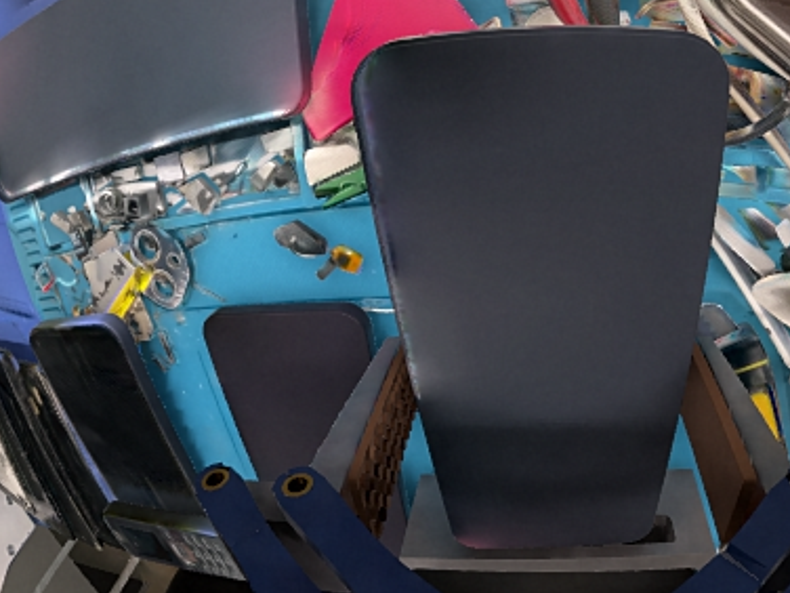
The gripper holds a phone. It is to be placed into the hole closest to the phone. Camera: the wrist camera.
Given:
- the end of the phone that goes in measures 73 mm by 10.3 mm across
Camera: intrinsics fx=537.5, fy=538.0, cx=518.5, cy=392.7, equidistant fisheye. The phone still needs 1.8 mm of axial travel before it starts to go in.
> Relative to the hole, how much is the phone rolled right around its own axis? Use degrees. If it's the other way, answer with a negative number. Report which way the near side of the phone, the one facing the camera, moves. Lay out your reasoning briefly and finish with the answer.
Across its leading end, its midline runs from (470, 538) to (634, 533)
Matched to the hole, that would run from (470, 537) to (634, 534)
So it's rolled about 1° right
=> 1
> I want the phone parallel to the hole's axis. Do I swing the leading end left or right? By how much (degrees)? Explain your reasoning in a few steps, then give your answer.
Leading end at (552, 537)
50 mm back along its center line: (551, 452)
If it were straight, that would be at (550, 434)
The difference has a component of 1.2 px right
At about 3.2 px/mm, that's 1.2 / 3.2 = 0.4 mm
Its back end leans asin(0.4 / 50) = 0° that way
=> 0°
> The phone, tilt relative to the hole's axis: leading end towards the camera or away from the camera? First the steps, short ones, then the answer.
If it were straight, the phone would be seen about 40° from end-on
It's seen about 31° from end-on
Its back end leans 40 - 31 = 9° towards the camera, so its leading end points away from the camera
=> away
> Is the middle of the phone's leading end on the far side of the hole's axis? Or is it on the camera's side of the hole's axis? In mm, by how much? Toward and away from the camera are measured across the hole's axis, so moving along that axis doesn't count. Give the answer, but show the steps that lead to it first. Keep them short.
Leading end at (552, 537), hole at (574, 531)
Gap along the axis ≈ 1.8 mm
Pushed straight in, it lands at (552, 540)
Its miss has a component of 8.4 px towards the camera
Scale that way ≈ 1.96 px/mm
Offset = 8.4 / 1.96 = 4.3 mm
=> 4.3 mm to the camera's side
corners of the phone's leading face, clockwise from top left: (470, 527), (633, 522), (636, 544), (469, 550)
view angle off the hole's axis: 41°
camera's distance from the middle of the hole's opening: 21.0 cm
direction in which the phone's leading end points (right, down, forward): [0.06, 0.73, 0.68]
